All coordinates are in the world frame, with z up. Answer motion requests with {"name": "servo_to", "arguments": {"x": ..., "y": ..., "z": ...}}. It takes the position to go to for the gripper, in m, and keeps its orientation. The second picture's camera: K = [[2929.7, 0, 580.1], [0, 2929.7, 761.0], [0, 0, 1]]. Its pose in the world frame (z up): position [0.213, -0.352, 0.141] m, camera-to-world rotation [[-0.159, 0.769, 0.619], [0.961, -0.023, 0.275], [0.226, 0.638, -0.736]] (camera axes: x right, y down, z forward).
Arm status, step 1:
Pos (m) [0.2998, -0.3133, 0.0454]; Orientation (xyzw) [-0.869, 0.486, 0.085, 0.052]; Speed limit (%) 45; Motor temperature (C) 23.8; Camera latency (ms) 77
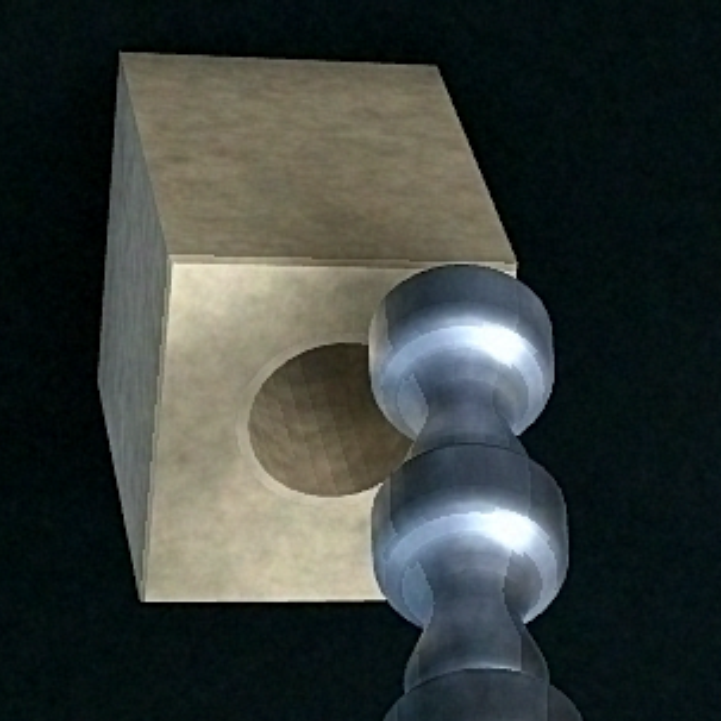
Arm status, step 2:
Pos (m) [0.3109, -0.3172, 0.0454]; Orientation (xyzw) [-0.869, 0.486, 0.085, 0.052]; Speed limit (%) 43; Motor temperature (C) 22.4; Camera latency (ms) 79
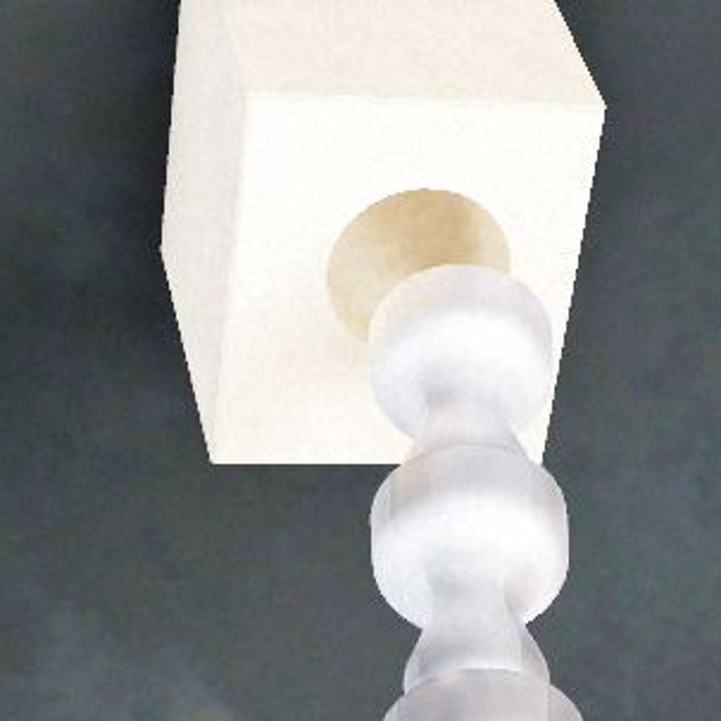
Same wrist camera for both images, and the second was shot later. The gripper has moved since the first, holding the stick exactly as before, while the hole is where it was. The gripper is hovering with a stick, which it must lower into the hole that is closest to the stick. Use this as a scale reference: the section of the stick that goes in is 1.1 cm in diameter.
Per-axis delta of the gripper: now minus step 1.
[0.0111, -0.0039, 0.0000]
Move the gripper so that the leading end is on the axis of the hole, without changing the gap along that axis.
{"name": "servo_to", "arguments": {"x": 0.3126, "y": -0.3176, "z": 0.0454}}
